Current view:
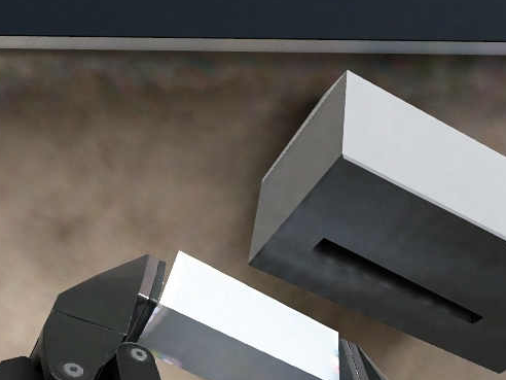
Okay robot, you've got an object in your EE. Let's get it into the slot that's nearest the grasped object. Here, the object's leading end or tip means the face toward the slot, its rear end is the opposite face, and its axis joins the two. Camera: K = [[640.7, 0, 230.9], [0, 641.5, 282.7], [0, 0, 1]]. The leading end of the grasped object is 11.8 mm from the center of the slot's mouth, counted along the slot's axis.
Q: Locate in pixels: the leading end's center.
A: [260, 293]
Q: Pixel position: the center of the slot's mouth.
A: [402, 283]
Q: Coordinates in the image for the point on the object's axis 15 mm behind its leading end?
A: [253, 335]
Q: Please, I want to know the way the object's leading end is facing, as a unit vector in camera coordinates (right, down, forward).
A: [0.15, -0.66, 0.73]
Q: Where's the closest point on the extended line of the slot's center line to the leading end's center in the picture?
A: [403, 318]
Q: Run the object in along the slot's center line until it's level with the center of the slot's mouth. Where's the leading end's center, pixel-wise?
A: [265, 258]
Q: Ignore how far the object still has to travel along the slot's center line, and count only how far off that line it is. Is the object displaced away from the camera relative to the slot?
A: No
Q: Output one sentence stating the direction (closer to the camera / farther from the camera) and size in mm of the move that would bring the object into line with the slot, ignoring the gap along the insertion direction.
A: Move it 6.9 mm farther from the camera.
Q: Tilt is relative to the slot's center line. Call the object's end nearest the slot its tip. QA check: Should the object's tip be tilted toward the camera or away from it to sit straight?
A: The tip should be tilted 9° toward the camera.
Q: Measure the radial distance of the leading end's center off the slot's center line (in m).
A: 0.0371 m
